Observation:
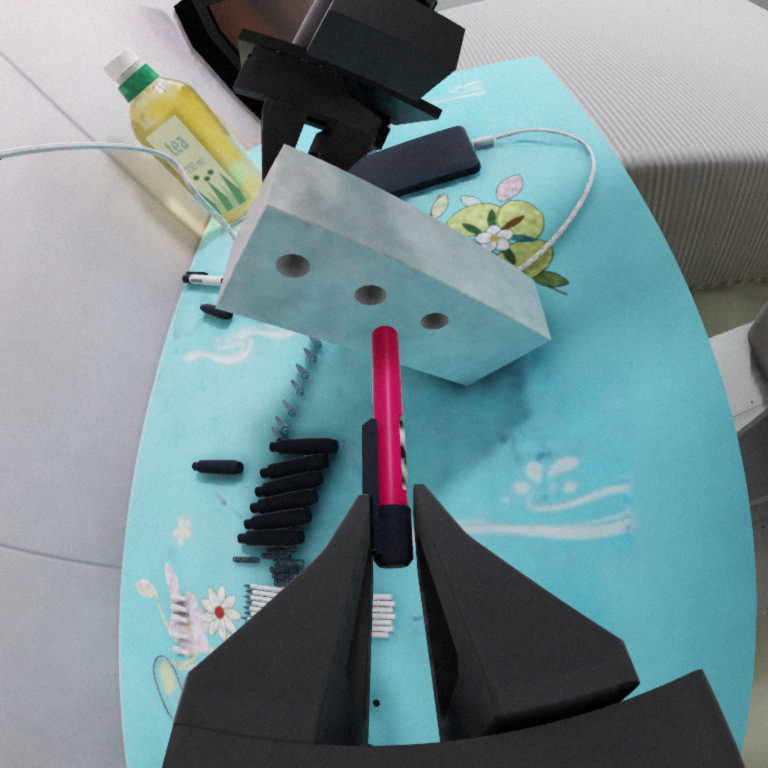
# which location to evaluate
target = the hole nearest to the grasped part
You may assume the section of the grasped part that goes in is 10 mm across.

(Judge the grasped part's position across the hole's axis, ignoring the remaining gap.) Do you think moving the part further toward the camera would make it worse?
No
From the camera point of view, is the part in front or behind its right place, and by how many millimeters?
Behind, 2 mm
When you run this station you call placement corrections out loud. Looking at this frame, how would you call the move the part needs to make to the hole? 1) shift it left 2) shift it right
1
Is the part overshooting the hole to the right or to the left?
right
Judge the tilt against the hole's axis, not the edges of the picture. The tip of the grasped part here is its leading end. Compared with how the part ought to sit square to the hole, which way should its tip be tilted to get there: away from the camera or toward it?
Toward it
